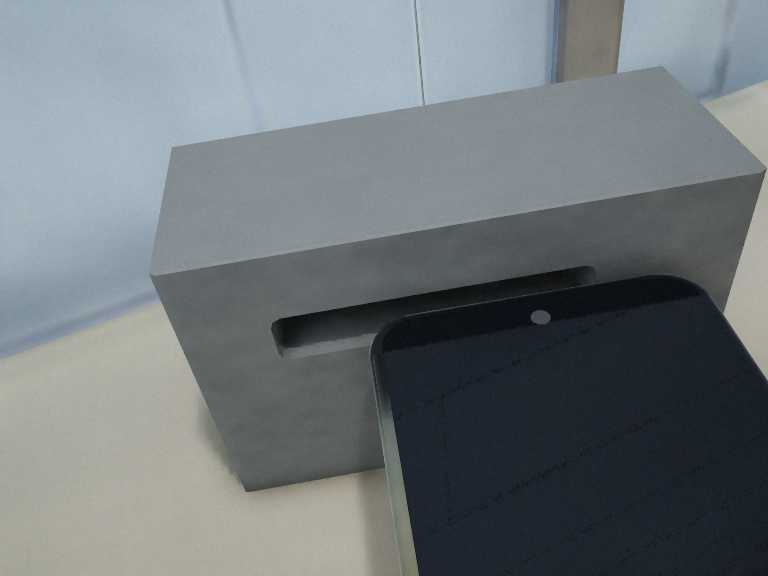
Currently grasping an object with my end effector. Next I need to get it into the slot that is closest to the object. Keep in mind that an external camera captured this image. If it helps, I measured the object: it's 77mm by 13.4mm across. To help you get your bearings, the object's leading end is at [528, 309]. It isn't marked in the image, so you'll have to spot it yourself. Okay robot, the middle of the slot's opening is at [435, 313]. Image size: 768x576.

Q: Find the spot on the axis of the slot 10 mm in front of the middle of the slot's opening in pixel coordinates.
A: [443, 343]

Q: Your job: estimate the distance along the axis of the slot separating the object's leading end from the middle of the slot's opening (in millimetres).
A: 4.1 mm

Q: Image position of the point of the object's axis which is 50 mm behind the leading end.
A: [602, 501]

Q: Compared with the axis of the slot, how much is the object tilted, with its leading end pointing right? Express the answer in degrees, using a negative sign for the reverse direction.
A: 1

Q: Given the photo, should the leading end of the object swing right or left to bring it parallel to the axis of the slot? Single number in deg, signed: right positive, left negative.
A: -1

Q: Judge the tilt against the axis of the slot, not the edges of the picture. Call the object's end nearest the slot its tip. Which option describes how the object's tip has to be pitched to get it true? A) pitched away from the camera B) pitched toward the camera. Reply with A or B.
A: A

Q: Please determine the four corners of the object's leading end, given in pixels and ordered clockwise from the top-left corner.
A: [384, 315], [673, 267], [664, 304], [389, 350]

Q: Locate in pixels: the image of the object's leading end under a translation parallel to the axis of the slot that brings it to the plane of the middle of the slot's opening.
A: [523, 298]
